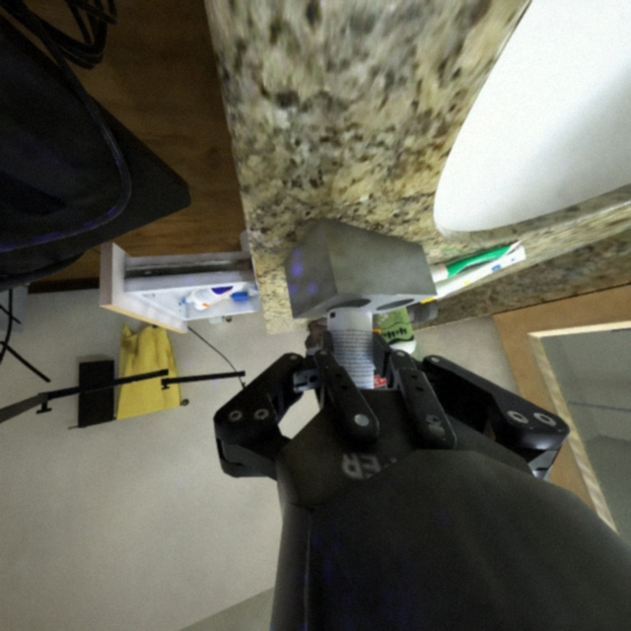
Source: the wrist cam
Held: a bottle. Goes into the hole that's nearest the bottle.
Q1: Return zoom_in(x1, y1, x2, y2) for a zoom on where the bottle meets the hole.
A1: zoom_in(300, 280, 420, 400)
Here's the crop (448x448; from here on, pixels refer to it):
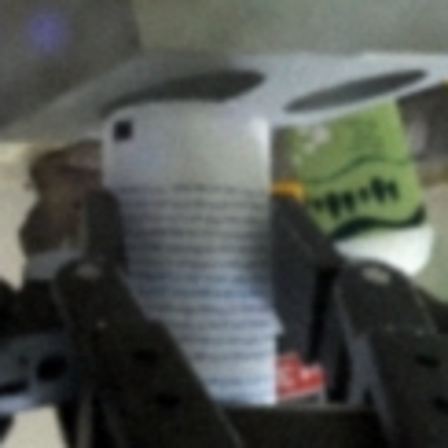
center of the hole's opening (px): (180, 98)
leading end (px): (184, 114)
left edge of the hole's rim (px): (97, 116)
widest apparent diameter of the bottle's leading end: 154 px
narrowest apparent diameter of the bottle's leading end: 29 px
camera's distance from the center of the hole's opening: 17.9 cm
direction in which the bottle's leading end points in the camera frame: [0.02, -0.99, 0.17]
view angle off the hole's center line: 78.3 degrees
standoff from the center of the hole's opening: 5 mm
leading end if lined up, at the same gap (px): (184, 116)
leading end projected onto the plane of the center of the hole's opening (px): (180, 95)
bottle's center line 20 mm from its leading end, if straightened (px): (203, 198)
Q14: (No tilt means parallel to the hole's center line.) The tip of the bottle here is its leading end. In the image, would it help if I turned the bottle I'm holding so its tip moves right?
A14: No
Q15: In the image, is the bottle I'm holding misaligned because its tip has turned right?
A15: Yes
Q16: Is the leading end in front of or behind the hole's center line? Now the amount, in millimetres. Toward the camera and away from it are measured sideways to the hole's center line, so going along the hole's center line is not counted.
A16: Can't tell exactly from this view: somewhere between 16 mm in front and 2 mm behind. A closer look or another angle would help.
